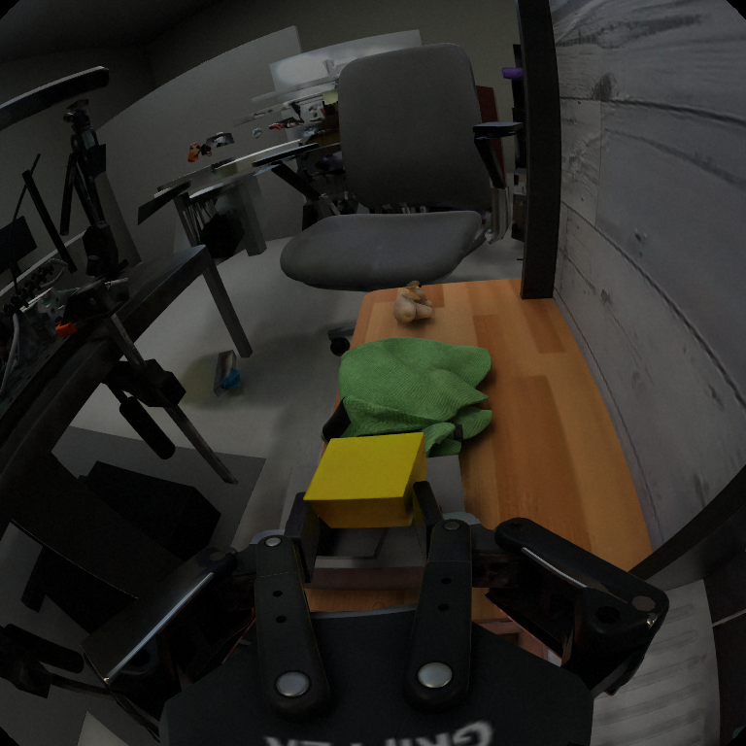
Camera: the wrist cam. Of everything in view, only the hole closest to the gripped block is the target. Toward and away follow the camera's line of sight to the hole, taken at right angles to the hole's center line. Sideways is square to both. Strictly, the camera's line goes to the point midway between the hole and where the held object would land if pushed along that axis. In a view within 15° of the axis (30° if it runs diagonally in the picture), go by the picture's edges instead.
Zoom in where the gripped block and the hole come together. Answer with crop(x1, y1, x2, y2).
crop(270, 330, 520, 580)
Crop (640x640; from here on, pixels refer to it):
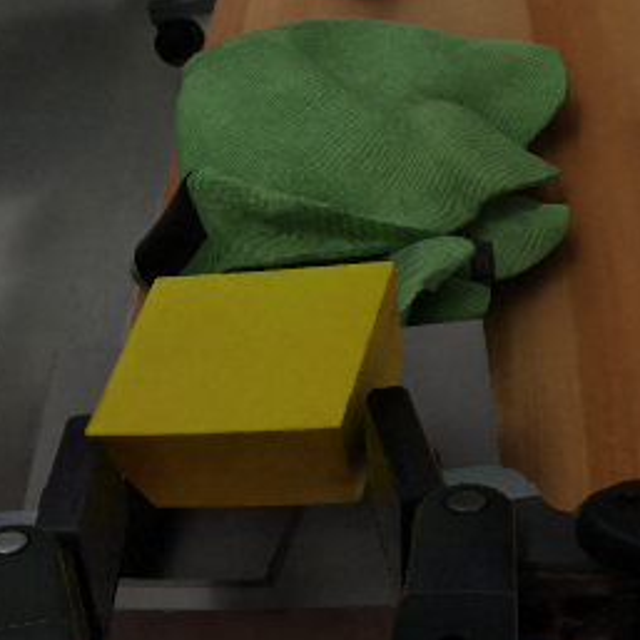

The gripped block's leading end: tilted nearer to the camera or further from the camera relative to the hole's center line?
Further

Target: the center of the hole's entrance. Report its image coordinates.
(195, 516)

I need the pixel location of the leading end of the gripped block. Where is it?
(280, 437)

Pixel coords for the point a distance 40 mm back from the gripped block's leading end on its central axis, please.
(239, 352)

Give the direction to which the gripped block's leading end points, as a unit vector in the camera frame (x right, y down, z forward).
[0.17, 0.63, 0.75]

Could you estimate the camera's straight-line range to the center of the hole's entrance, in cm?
19.7 cm

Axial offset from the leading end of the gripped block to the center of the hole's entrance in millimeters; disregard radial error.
21.4 mm

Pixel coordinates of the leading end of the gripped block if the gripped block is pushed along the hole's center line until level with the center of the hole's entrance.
(298, 484)

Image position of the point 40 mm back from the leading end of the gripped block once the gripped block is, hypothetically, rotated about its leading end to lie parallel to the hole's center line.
(234, 319)
